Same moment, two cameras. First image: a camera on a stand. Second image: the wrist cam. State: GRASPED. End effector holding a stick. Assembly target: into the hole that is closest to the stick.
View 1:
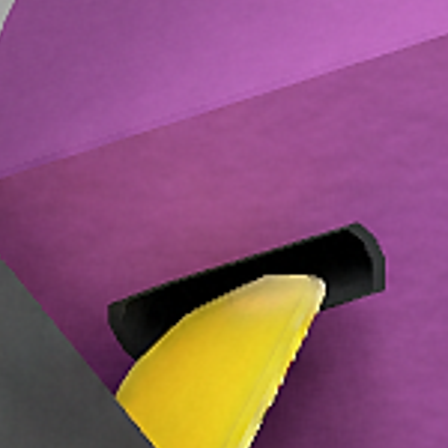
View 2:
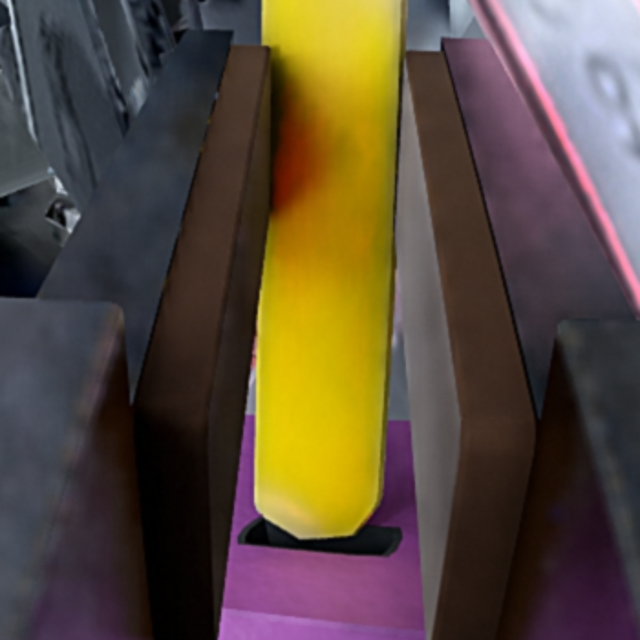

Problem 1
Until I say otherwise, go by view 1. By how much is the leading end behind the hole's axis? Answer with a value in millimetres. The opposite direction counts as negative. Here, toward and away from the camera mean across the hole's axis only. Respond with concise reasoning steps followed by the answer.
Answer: View 1: leading end at (255, 286), hole at (249, 294)
View 2: leading end at (312, 539), hole at (318, 536)
Let g be the gap along the axis, d the offset away from view 1's camera, and s the offset to the right in view 1
s ≈ 0.3 mm
In view 1 it looks -0.5 mm out along the axis: 0.5 g + 0.87 d = -0.5
In view 2 it looks -0.1 mm out along the axis: 0.82 g + 0.28 d + 0.5 s = -0.1
Solving: g = -0.1 mm, d = -0.5 mm
Final answer: -0.5

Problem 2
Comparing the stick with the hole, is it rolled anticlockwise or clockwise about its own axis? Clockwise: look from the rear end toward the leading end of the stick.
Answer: Anticlockwise

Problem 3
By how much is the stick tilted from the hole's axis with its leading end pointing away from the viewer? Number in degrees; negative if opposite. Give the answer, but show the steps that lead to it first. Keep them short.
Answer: If it were straight, the stick would be seen about 30° from end-on
It's seen about 37° from end-on
Its rear end leans 37 - 30 = 7° away from the viewer, so its leading end points toward the viewer
Final answer: -7

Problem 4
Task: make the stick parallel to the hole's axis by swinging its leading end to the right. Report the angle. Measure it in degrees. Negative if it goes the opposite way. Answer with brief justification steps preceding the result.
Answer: Leading end at (255, 286)
10 mm back along its center line: (202, 383)
If it were straight, that would be at (236, 374)
The difference has a component of 31.4 px to the left
At about 18.63 px/mm, that's 31.4 / 18.63 = 1.7 mm
Its rear end leans asin(1.7 / 10) = 10° that way, so its leading end points to the right
Final answer: -10

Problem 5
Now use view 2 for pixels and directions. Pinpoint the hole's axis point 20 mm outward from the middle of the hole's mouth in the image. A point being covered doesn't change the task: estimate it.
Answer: (281, 352)

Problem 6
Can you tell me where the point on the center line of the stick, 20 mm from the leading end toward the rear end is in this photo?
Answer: (318, 360)

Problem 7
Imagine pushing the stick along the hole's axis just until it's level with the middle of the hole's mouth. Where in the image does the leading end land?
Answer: (312, 538)

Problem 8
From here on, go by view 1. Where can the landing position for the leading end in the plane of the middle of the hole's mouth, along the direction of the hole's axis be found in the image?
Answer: (255, 287)
